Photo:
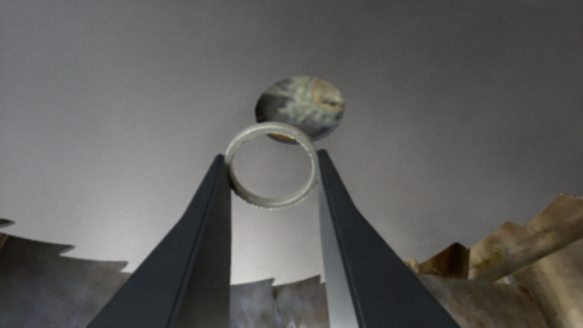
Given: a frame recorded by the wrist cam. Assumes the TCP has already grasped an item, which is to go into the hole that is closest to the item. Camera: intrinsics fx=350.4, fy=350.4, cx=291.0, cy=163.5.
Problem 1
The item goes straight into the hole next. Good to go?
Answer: No. Swing the item's rear end 20° further from the camera, pivoting on its leading end. Shift the item 10 mm to the right and 6 mm nearer to the camera. Then slide it straight in.
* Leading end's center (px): [272, 165]
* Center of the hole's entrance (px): [300, 113]
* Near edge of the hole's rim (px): [298, 75]
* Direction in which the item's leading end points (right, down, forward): [-0.02, -0.50, 0.87]
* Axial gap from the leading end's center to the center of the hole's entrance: 17 mm
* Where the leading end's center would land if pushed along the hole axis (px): [271, 128]
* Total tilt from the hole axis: 20°
